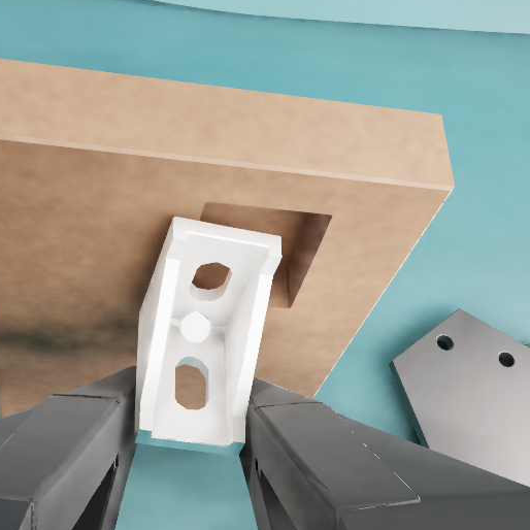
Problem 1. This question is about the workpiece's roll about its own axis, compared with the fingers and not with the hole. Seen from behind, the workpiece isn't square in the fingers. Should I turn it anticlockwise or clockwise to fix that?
anticlockwise
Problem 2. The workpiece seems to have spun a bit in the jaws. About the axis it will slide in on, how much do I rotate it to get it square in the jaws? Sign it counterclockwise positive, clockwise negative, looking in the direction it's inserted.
13°
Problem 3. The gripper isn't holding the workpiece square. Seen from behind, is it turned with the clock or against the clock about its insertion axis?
It's turned with the clock.
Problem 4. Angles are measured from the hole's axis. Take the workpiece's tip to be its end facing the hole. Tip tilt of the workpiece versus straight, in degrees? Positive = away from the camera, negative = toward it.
+6°
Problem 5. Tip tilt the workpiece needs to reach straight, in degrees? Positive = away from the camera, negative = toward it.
-6°
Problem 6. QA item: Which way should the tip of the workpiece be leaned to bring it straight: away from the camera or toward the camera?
The tip should be leaned 6° toward the camera.
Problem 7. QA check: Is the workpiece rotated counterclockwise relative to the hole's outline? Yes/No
No
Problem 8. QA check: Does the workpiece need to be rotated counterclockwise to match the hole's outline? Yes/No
Yes
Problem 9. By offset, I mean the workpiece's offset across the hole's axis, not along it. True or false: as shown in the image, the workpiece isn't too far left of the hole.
False
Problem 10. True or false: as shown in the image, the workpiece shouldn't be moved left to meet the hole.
True
